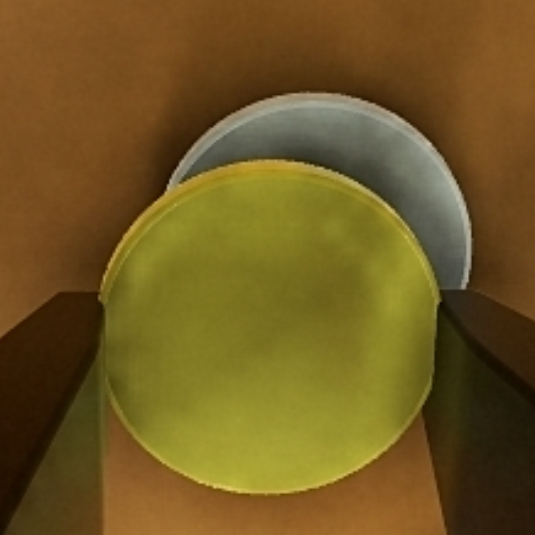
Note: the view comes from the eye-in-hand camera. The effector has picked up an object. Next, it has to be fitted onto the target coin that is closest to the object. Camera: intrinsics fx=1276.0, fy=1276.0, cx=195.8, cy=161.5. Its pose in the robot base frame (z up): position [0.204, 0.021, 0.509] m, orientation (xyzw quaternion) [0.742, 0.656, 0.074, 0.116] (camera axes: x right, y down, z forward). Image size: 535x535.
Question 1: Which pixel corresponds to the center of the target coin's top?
[312, 255]
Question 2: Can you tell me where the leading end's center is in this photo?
[266, 322]
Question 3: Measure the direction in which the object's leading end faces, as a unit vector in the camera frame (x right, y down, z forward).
[-0.02, -0.26, 0.96]
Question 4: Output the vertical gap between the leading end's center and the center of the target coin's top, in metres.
0.0086 m
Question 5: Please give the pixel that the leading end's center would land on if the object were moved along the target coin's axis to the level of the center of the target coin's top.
[265, 285]
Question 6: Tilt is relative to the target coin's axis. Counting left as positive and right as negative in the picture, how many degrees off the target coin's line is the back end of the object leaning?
-3.8°
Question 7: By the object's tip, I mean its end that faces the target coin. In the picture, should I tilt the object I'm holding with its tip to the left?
No
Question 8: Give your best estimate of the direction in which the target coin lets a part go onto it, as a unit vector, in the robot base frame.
[0.00, 0.00, -1.00]
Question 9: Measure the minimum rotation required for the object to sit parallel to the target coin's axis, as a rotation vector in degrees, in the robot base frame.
[4, 0, 0]
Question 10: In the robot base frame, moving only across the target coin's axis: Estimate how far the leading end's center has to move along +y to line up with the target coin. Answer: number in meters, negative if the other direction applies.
0.0045
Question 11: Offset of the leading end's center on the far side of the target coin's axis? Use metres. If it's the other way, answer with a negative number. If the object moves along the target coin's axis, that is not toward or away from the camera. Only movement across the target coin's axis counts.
0.0025
